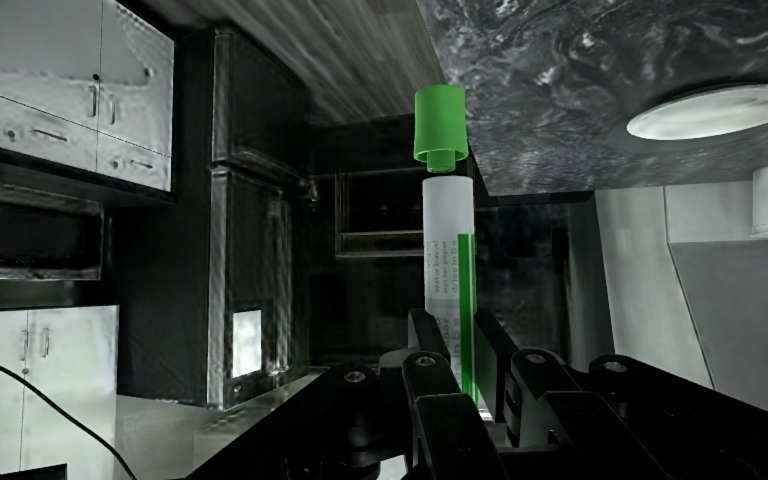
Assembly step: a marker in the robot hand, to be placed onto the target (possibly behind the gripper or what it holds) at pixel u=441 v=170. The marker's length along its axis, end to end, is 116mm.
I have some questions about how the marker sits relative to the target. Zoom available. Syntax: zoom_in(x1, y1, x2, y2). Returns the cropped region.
zoom_in(400, 160, 510, 270)
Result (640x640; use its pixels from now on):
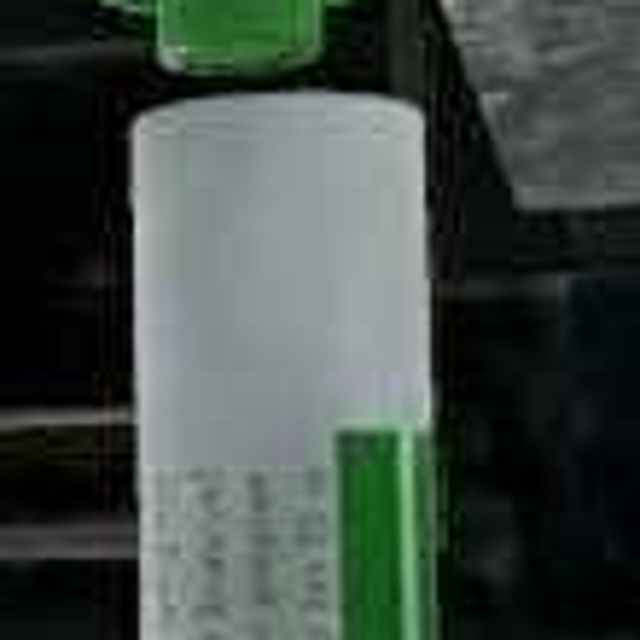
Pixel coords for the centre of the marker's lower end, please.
(275, 112)
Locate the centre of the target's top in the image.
(239, 59)
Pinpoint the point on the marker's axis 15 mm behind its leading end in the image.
(282, 368)
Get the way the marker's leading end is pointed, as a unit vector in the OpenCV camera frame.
[-0.02, -1.00, 0.03]
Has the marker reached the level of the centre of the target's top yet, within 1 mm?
no
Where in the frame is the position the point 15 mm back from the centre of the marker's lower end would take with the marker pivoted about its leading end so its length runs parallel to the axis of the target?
(281, 366)
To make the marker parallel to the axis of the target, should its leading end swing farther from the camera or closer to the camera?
farther
